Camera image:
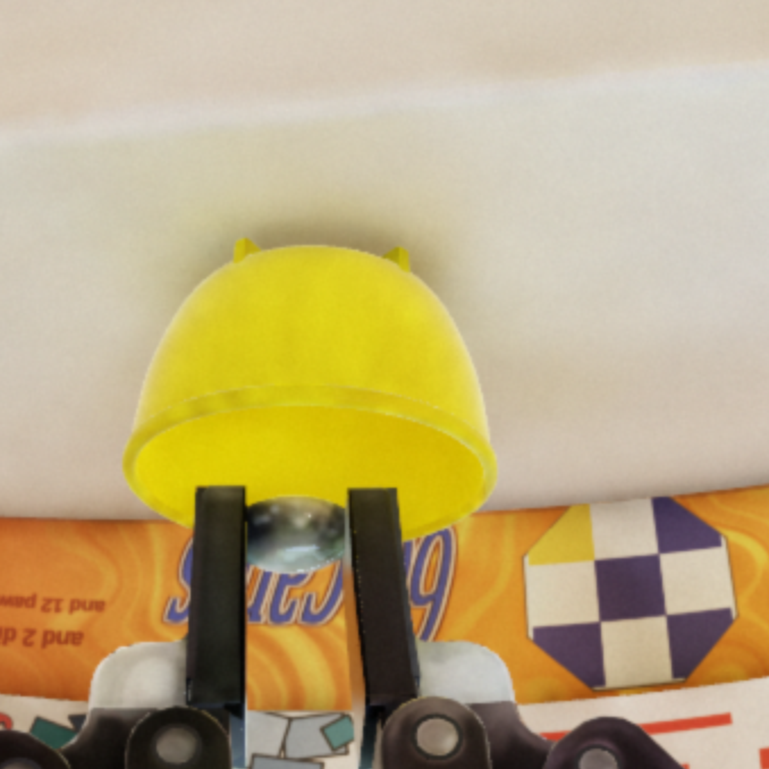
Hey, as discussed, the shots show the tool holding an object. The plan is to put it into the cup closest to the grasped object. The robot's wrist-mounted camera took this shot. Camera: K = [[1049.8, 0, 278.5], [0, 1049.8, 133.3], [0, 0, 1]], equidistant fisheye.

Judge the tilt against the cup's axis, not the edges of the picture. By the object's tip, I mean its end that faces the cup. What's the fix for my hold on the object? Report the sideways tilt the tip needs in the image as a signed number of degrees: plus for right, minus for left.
4°
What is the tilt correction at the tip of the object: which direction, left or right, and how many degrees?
Right, 4°
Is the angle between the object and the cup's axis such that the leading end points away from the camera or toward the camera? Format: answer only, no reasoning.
Away
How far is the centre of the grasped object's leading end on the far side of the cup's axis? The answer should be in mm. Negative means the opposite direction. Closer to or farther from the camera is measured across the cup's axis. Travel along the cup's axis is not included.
0
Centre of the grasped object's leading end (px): (292, 515)
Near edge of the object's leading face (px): (292, 486)
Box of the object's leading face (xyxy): [235, 486, 349, 540]
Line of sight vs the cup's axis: 66°
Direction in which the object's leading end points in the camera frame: [-0.02, -0.65, 0.76]
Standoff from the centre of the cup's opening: 5 mm
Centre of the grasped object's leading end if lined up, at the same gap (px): (308, 516)
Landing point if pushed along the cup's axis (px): (293, 486)
